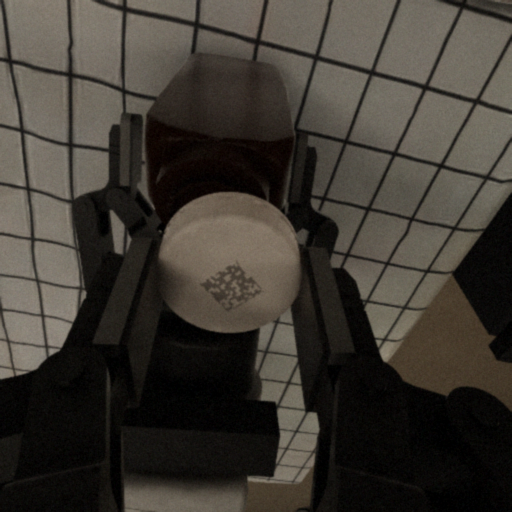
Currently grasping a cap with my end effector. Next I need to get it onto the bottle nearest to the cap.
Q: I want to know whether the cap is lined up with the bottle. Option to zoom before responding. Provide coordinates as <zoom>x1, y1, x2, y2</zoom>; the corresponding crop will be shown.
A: <zoom>120, 60, 380, 320</zoom>
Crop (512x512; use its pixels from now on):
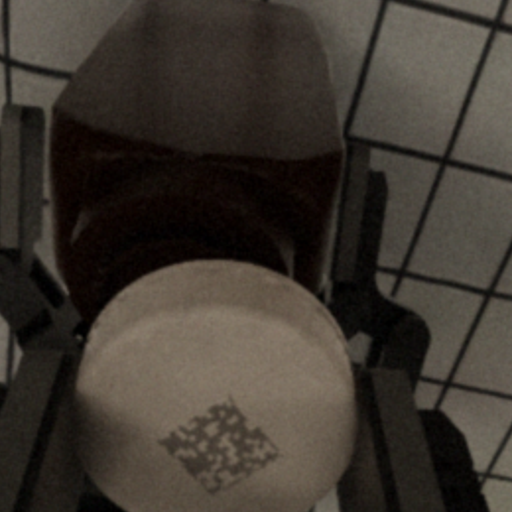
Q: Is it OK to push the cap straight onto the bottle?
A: No. Tilt the cap's back end 4° away from the camera, pivoting on its leading end. Move the cap 7.4 mm left and 10.9 mm away from the camera. Then guide it straight on.
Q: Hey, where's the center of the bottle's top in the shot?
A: [178, 320]
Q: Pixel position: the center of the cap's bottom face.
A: [217, 382]
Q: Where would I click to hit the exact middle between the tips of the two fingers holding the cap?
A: [214, 437]
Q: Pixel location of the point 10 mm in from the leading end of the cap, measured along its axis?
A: [215, 423]
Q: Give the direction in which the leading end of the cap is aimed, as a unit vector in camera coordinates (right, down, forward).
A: [-0.02, -0.55, 0.83]
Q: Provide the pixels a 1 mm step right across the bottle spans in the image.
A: 5.5
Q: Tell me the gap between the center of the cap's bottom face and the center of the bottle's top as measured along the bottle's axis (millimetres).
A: 31.7 mm
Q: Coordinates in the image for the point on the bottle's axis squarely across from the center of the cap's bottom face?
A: [160, 433]
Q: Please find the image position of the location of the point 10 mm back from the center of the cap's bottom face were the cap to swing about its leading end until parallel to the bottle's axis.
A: [214, 427]
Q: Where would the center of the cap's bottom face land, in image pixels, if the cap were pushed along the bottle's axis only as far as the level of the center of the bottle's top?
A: [225, 273]
